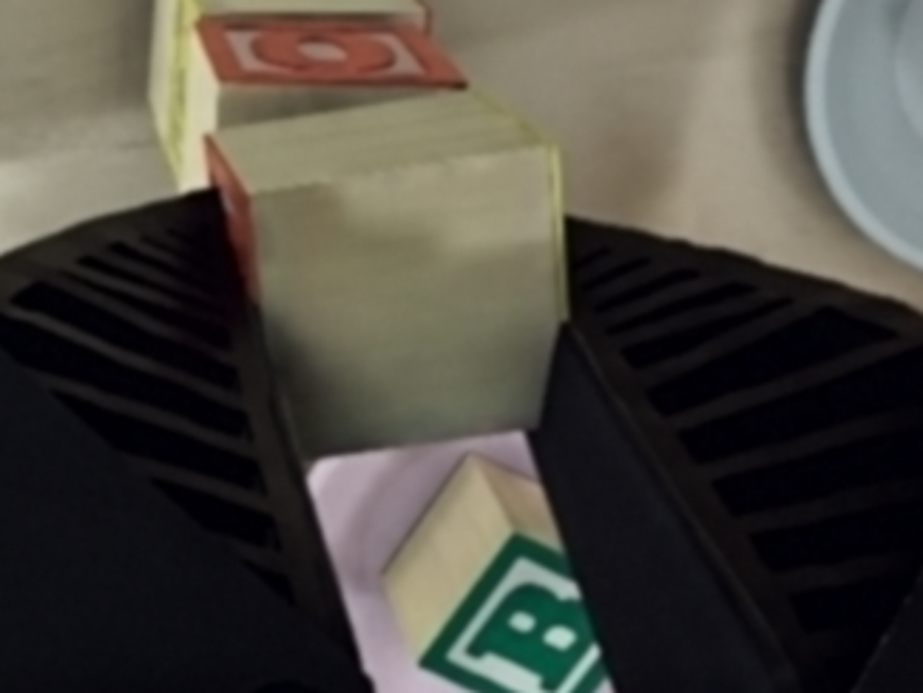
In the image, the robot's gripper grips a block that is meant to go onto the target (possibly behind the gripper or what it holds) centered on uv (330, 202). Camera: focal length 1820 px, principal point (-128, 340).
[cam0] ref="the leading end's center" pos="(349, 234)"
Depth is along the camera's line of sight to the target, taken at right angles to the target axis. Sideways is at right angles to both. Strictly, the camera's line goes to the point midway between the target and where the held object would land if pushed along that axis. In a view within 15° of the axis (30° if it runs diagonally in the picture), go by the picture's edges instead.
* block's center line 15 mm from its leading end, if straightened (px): (375, 282)
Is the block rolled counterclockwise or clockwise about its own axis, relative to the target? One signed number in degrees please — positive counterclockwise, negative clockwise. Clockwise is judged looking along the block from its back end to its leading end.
10
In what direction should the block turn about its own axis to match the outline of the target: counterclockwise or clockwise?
clockwise
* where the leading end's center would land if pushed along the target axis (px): (331, 201)
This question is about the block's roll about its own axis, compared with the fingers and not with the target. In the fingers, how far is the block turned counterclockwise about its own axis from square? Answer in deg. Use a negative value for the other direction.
11
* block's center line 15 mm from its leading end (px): (379, 271)
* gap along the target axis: 11.8 mm
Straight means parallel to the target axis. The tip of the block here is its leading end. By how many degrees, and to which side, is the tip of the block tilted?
3° to the left
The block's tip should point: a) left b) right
b
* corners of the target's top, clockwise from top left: (216, 75), (471, 80), (438, 322), (197, 316)
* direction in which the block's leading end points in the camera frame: [0.04, -0.31, 0.95]
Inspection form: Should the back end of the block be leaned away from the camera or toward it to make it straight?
The back end should be leaned 4° away from the camera.
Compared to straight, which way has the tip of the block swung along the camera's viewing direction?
Away from the camera
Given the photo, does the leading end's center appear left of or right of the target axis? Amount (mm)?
0.1 mm right
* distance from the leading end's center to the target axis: 0.1 mm
